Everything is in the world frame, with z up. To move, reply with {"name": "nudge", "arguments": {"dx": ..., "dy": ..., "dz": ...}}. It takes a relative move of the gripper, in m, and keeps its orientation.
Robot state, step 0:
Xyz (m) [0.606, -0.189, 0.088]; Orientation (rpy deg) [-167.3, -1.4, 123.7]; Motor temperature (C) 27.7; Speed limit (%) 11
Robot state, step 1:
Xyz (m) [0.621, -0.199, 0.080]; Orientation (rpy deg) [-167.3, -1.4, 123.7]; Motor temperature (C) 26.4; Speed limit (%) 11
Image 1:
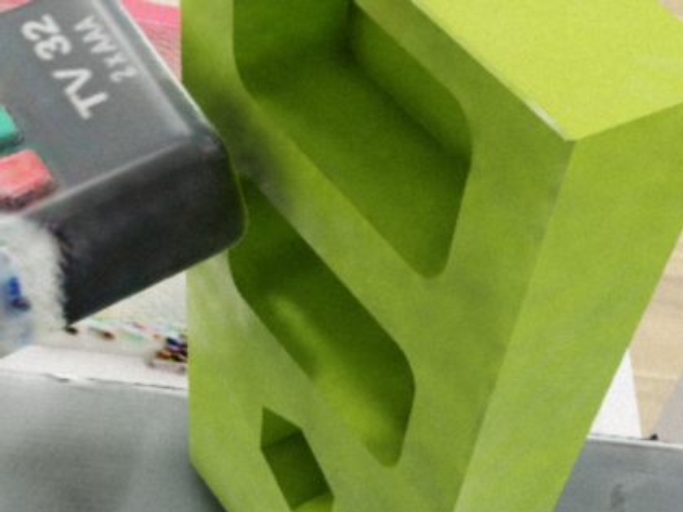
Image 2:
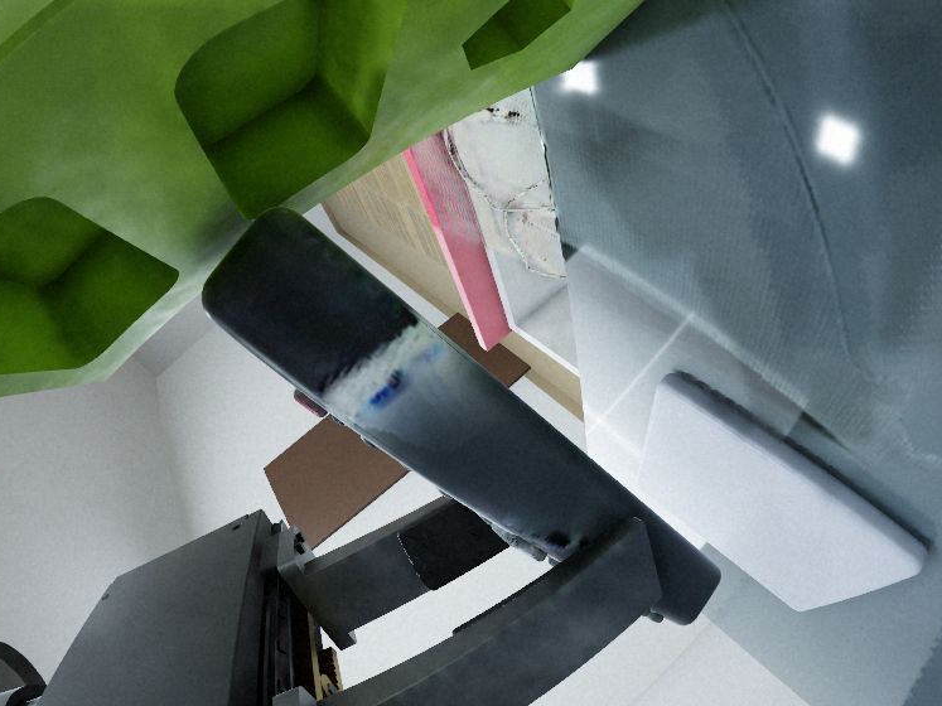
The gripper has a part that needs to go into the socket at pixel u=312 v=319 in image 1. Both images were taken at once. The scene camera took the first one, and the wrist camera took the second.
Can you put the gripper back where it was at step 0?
{"name": "nudge", "arguments": {"dx": -0.015, "dy": 0.010, "dz": 0.008}}

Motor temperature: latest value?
26.4 C
